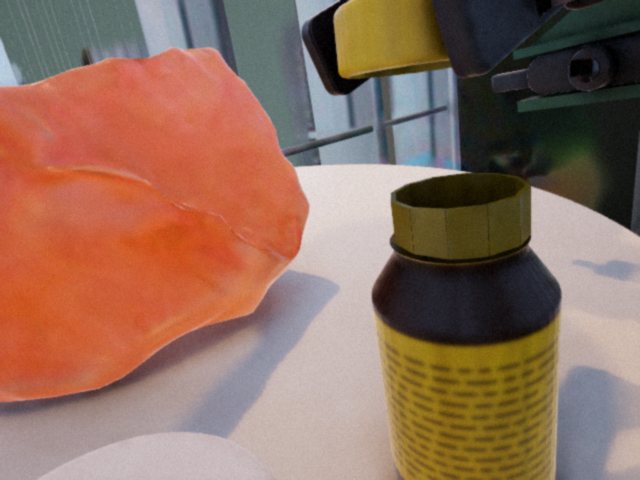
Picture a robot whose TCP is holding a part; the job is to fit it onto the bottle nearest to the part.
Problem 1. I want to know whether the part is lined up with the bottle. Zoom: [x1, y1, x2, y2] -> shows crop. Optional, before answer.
[290, 20, 640, 370]
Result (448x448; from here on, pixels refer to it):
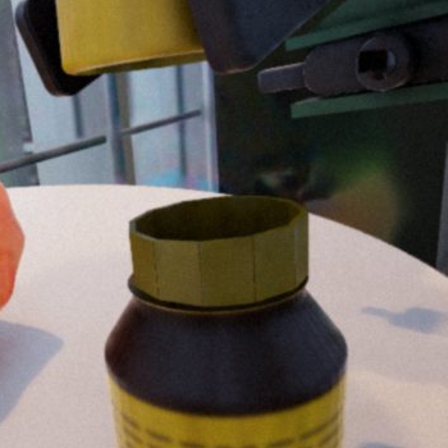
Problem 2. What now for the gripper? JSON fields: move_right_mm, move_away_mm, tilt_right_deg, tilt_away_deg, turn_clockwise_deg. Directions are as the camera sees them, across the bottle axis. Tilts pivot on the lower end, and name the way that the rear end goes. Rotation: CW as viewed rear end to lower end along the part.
{"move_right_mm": 7.1, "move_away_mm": -4.2, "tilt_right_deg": -1, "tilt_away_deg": -4, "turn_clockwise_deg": 0}
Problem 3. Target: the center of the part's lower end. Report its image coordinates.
[166, 63]
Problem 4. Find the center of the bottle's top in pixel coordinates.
[212, 216]
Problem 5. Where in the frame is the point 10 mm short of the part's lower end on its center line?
[163, 9]
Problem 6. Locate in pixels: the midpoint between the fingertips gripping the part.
[105, 43]
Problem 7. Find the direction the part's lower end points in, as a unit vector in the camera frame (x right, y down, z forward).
[0.13, 0.95, 0.28]
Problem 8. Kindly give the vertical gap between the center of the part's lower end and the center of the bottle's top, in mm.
31.4
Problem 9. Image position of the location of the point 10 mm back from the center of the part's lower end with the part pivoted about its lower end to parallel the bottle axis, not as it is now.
[162, 9]
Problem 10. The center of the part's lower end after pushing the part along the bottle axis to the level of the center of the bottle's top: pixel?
[178, 214]
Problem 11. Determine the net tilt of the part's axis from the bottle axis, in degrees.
3.8
